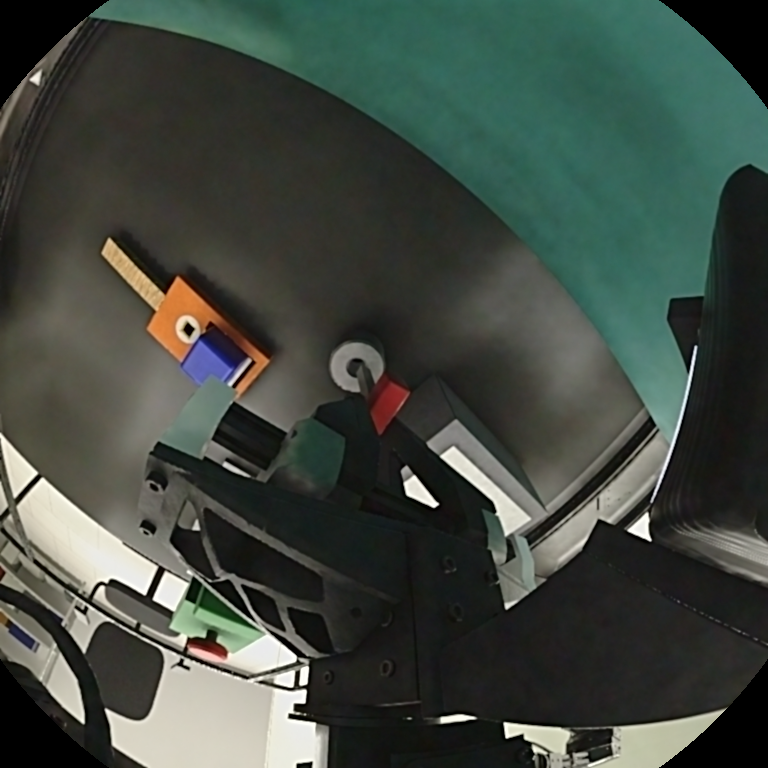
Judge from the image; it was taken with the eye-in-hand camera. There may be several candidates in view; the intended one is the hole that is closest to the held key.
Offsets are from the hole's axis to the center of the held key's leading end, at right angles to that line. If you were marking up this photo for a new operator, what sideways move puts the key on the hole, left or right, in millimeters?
Left, 5 mm
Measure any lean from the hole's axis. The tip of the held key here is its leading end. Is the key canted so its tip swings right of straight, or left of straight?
Left
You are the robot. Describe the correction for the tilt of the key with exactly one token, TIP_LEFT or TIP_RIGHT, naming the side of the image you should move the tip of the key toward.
TIP_RIGHT
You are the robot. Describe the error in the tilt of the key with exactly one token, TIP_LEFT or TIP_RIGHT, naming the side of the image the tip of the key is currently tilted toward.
TIP_LEFT
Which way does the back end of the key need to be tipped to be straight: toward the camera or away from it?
The back end needs to be tipped away from the camera.
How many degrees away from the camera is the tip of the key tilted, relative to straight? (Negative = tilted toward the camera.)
3°
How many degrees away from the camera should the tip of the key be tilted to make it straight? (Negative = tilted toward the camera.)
-3°
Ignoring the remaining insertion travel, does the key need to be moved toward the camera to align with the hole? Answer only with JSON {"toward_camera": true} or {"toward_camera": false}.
{"toward_camera": false}
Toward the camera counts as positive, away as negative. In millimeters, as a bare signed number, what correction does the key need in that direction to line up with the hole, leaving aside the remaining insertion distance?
-4
